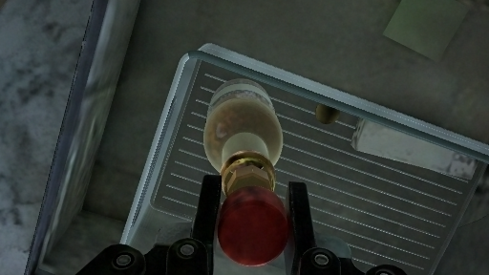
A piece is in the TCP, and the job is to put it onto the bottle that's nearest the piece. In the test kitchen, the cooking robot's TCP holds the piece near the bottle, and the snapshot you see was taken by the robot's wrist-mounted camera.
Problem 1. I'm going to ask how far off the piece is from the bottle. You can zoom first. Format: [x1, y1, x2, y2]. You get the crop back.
[150, 110, 290, 250]
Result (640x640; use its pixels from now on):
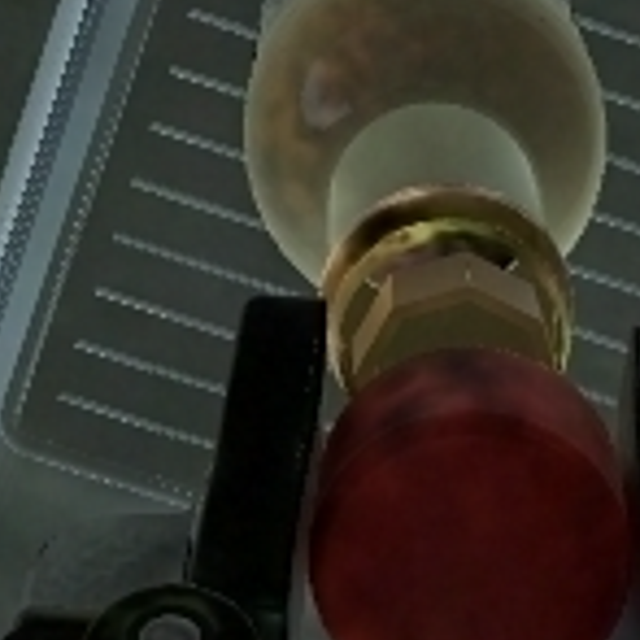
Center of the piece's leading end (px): (468, 489)
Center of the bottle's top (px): (457, 384)
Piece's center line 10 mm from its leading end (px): (472, 547)
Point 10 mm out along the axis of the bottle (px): (462, 426)
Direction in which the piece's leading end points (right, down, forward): [-0.01, -0.27, 0.96]
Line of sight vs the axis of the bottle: 21.9°
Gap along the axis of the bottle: 31.0 mm
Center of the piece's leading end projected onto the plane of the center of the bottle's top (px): (453, 350)
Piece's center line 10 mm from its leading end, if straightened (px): (475, 545)
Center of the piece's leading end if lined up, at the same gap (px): (474, 528)

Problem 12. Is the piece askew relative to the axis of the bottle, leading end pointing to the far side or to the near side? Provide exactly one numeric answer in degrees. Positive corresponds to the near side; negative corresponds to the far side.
0.7

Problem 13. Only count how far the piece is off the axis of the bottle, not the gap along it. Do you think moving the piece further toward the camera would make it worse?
Yes

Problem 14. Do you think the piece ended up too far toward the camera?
Yes
